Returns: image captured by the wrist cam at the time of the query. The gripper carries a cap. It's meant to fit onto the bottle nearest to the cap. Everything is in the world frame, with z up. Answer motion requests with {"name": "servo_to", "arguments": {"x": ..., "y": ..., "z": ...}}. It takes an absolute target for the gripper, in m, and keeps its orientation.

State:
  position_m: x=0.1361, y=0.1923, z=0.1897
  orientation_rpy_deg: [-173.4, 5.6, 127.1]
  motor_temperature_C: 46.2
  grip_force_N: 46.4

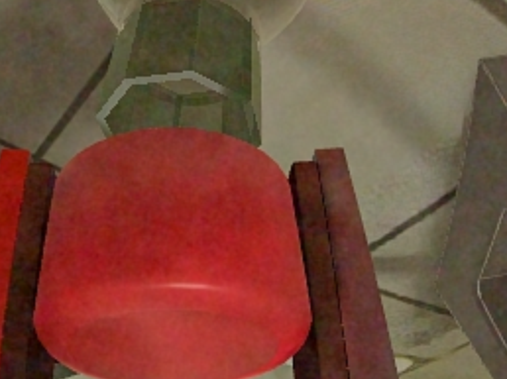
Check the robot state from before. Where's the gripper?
x=0.1361, y=0.1923, z=0.1897
